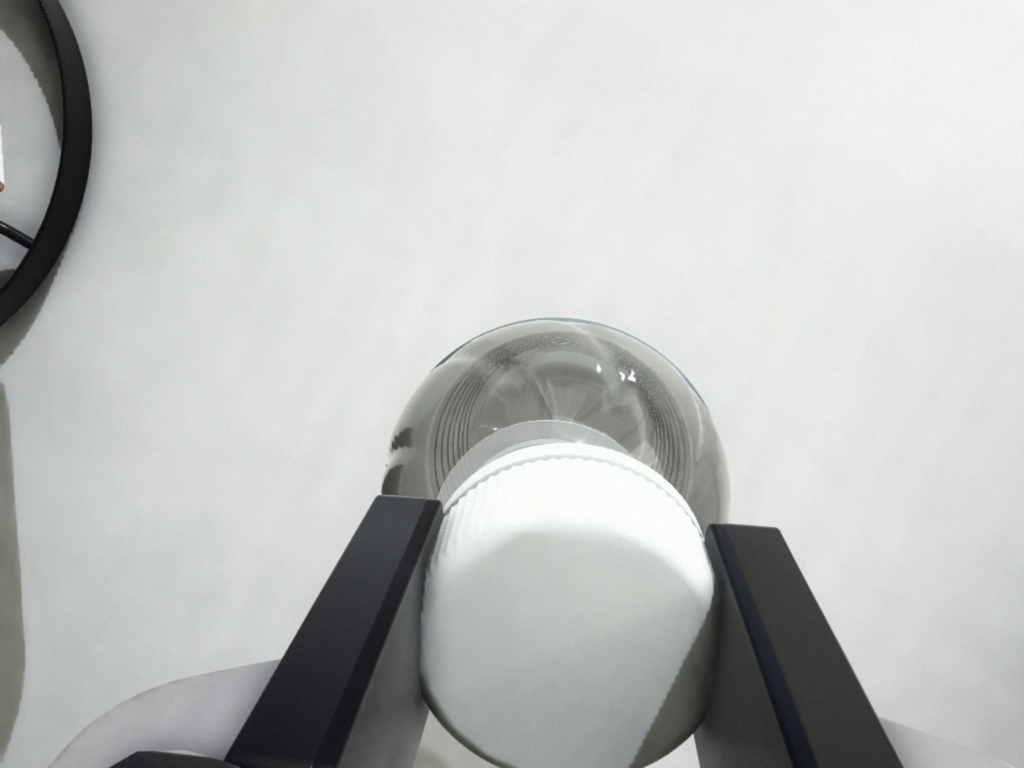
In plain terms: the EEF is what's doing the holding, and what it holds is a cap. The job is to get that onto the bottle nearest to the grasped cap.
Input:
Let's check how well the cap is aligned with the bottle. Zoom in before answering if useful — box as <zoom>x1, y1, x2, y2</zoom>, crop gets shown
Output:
<zoom>270, 178, 860, 768</zoom>
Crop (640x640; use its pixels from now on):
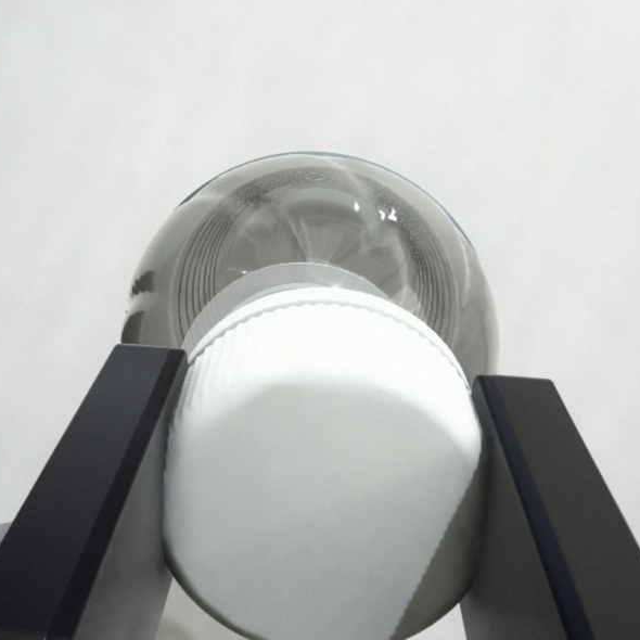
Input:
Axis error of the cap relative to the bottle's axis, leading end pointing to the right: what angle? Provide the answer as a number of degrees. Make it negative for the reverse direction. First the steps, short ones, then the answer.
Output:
Leading end at (321,429)
10 mm back along its center line: (321,486)
If it were straight, that would be at (320,458)
The difference has a component of 1.1 px to the right
At about 11.31 px/mm, that's 1.1 / 11.31 = 0.1 mm
Its back end leans asin(0.1 / 10) = 1° that way, so its leading end points to the left
=> -1
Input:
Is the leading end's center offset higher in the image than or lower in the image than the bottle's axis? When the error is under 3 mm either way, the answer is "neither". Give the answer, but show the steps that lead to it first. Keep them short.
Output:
Leading end at (321,429), bottle at (300,391)
Gap along the axis ≈ 20.5 mm
Pushed straight on, it lands at (321,387)
Its miss has a component of 4.5 px toward the top of the picture
Scale that way ≈ 8.02 px/mm
Offset = 4.5 / 8.02 = 0.6 mm
=> neither
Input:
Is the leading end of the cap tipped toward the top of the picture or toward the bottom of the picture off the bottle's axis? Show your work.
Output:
Leading end at (321,429)
10 mm back along its center line: (321,486)
If it were straight, that would be at (320,458)
The difference has a component of 29.8 px toward the bottom of the picture
At about 11.23 px/mm, that's 29.8 / 11.23 = 2.7 mm
Its back end leans asin(2.7 / 10) = 16° that way, so its leading end points toward the top of the picture
=> up
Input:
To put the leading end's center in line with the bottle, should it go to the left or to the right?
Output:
left
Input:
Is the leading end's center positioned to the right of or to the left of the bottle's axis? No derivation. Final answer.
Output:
right
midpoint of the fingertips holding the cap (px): (323,451)
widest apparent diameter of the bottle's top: 260 px
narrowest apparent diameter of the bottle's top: 253 px
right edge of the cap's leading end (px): (474,431)
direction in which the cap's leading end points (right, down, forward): [0.06, -0.28, 0.96]
